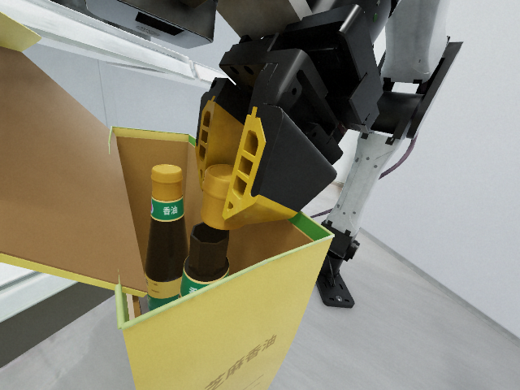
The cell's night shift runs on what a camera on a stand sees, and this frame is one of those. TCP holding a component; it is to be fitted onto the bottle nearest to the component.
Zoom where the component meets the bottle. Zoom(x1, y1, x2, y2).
zoom(130, 170, 260, 300)
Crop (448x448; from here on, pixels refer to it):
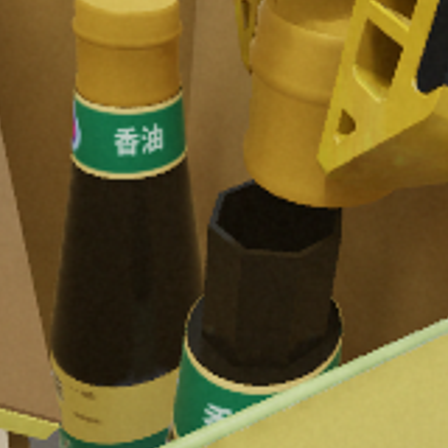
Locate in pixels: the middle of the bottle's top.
[279, 213]
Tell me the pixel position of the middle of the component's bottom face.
[326, 157]
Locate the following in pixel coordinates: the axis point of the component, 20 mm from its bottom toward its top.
[338, 73]
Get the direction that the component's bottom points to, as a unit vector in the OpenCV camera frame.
[-0.19, 0.88, 0.43]
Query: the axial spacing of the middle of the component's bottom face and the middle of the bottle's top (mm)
12
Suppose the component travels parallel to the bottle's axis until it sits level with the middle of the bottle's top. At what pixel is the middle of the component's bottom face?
[320, 203]
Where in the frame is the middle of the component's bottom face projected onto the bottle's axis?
[284, 166]
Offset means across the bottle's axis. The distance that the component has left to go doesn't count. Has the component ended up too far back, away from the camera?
Yes
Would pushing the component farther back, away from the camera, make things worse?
Yes
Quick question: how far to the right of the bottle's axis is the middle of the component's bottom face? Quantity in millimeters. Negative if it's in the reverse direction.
8
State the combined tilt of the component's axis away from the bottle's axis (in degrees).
1
